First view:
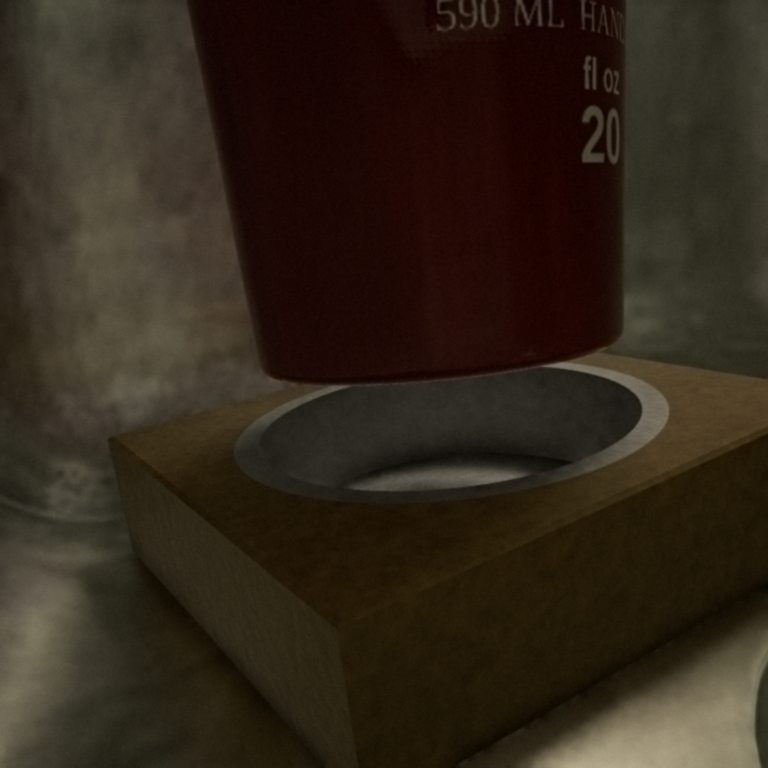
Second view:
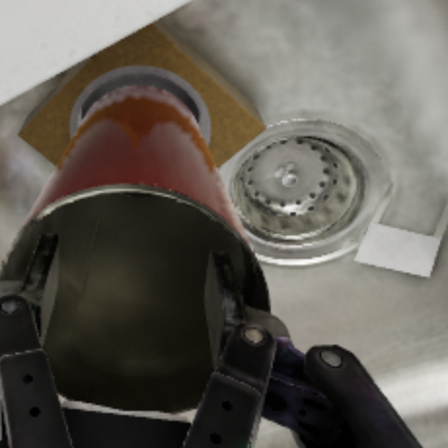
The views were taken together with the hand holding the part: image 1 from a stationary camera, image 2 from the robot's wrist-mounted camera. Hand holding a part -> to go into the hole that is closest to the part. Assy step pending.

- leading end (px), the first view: (439, 353)
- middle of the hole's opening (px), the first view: (445, 415)
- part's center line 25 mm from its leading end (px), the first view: (426, 223)
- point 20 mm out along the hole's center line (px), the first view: (434, 317)
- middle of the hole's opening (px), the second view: (139, 131)
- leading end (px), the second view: (139, 142)
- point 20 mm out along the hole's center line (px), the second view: (138, 147)
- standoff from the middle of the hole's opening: 12.8 mm
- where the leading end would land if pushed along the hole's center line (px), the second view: (139, 131)
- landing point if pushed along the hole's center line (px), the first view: (446, 415)
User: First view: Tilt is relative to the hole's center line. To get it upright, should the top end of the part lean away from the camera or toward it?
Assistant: toward
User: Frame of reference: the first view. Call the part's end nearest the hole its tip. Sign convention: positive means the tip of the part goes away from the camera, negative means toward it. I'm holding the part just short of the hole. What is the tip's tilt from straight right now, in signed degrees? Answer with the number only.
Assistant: -5.7
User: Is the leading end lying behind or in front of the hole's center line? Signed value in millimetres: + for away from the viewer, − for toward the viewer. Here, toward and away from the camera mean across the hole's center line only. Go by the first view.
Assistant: -0.2
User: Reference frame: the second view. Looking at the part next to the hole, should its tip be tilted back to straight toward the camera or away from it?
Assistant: Its tip should be tilted back toward the camera.
